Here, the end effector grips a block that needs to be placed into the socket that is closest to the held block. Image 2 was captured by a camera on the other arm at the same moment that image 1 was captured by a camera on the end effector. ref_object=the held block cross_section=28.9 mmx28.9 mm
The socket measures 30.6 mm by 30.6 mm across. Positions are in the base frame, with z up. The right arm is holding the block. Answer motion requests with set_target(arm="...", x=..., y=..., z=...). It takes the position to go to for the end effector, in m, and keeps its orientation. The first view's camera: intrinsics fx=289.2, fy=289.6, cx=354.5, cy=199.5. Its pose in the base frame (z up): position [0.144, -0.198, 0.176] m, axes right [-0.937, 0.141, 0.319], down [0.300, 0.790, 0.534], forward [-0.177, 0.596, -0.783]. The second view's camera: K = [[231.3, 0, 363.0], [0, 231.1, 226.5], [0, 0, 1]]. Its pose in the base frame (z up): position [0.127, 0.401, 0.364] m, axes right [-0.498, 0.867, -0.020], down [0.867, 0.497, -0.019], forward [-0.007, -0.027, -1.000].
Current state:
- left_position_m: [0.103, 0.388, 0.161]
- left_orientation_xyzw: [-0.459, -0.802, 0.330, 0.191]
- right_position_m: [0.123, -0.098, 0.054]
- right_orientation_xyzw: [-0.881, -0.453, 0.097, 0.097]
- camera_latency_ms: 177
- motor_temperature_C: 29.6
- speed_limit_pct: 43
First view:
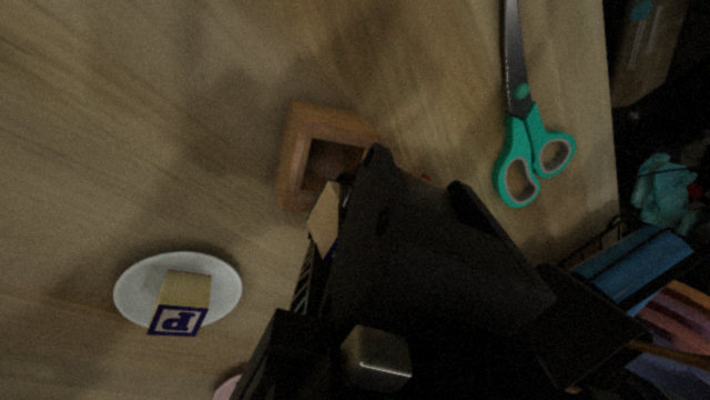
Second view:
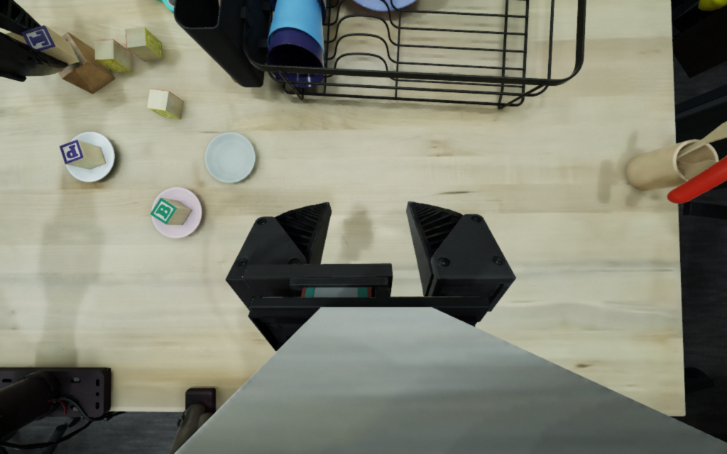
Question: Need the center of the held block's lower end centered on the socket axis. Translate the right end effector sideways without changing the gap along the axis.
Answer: set_target(arm="right", x=0.120, y=-0.116, z=0.054)

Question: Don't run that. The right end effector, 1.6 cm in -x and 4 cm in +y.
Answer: set_target(arm="right", x=0.107, y=-0.058, z=0.054)
